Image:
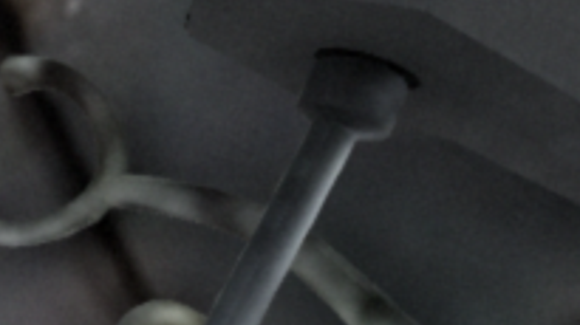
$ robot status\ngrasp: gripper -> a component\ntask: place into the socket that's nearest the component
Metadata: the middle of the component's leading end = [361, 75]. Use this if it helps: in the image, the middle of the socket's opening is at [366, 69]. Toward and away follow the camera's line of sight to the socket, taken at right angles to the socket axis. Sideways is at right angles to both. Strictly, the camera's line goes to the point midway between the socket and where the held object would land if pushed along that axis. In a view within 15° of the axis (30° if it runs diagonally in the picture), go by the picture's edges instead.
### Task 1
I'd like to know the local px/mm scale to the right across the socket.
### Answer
13.1

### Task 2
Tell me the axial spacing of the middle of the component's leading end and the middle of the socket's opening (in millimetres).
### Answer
0.8

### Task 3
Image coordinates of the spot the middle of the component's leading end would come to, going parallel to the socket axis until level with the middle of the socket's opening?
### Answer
[365, 66]

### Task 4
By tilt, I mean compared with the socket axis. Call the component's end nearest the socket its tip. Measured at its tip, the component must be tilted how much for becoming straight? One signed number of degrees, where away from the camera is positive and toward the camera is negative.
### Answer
-6°

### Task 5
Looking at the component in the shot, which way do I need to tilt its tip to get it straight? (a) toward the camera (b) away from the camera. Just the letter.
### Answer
a

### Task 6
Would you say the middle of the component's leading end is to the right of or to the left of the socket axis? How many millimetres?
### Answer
0.1 mm left

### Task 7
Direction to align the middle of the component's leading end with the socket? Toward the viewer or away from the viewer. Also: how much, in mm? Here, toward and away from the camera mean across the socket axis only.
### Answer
0.6 mm away

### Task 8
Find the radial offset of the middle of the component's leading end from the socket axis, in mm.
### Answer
0.6
